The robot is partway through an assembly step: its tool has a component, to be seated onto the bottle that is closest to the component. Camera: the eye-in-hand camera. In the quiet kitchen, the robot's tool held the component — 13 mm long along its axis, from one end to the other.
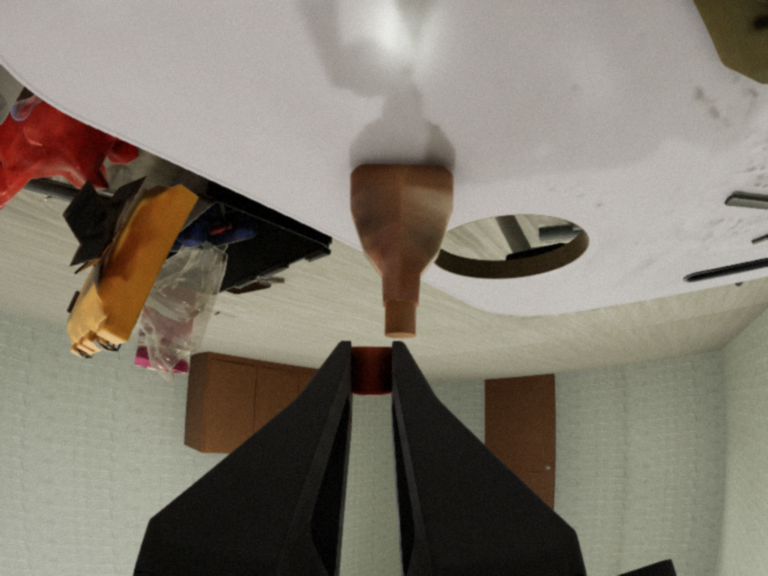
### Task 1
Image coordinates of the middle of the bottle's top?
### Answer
(400, 335)
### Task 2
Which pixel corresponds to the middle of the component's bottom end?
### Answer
(371, 346)
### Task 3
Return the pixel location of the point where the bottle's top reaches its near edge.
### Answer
(401, 332)
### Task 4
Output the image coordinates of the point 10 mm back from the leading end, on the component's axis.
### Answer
(371, 381)
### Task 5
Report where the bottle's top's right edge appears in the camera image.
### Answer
(416, 335)
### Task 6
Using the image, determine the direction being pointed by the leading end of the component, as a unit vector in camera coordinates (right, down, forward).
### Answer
[0.00, -0.99, 0.16]
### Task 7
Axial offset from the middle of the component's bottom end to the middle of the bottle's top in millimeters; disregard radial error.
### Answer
3.8 mm
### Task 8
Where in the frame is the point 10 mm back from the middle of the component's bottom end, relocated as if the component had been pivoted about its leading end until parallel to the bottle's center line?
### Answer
(370, 381)
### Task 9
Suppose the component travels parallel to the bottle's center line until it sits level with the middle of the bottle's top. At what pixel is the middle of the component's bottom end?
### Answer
(372, 333)
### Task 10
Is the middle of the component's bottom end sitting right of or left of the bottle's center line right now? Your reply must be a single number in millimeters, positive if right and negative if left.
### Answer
-8.1
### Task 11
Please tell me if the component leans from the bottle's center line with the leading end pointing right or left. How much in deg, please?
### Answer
1 degree left
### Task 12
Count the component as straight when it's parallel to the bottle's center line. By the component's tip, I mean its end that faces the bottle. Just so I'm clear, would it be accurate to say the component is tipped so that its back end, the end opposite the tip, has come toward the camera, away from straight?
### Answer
No
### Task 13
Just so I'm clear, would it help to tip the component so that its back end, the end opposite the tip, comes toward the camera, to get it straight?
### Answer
Yes
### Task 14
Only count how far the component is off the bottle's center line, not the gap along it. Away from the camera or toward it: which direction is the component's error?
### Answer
Toward the camera.
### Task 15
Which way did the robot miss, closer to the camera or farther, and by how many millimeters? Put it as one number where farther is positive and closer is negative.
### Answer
-2.4 mm
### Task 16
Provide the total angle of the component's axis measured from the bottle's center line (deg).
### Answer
8
